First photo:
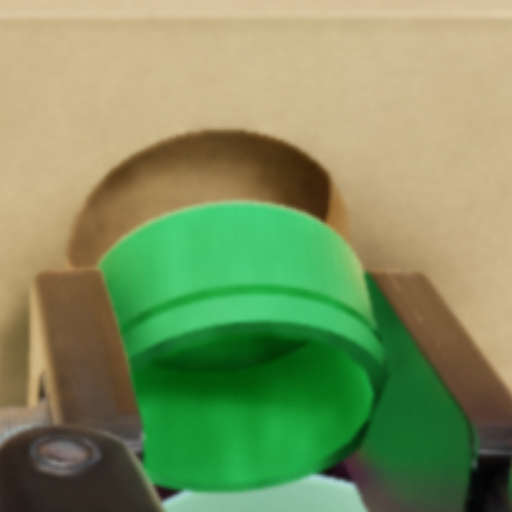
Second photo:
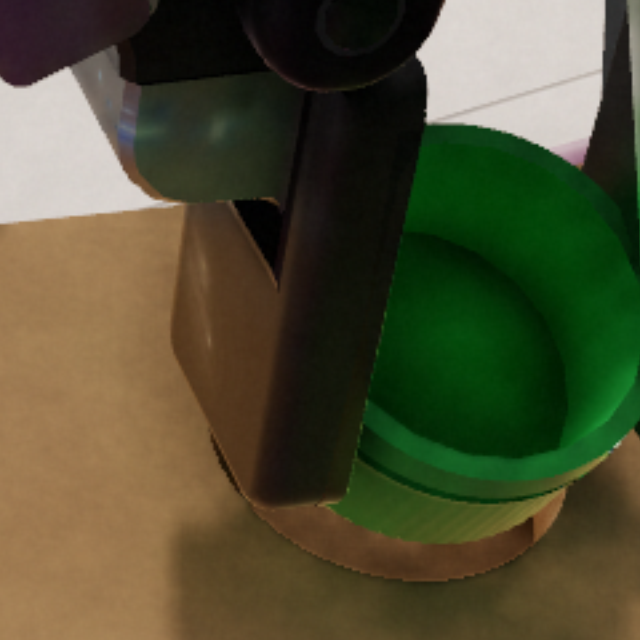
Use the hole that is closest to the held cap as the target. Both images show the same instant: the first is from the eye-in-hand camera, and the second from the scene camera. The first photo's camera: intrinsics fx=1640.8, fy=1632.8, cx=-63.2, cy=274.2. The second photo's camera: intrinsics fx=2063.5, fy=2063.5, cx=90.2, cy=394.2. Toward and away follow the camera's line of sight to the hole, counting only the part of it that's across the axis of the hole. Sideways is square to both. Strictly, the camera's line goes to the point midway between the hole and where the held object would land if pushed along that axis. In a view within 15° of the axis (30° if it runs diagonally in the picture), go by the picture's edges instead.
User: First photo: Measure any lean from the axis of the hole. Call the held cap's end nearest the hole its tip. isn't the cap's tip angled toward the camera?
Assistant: yes

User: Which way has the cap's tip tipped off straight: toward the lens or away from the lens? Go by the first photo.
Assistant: Toward the lens, by 16°.

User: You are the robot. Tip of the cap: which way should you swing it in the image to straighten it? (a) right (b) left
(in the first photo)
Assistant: b

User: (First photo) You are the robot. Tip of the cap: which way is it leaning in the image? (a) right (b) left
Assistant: a
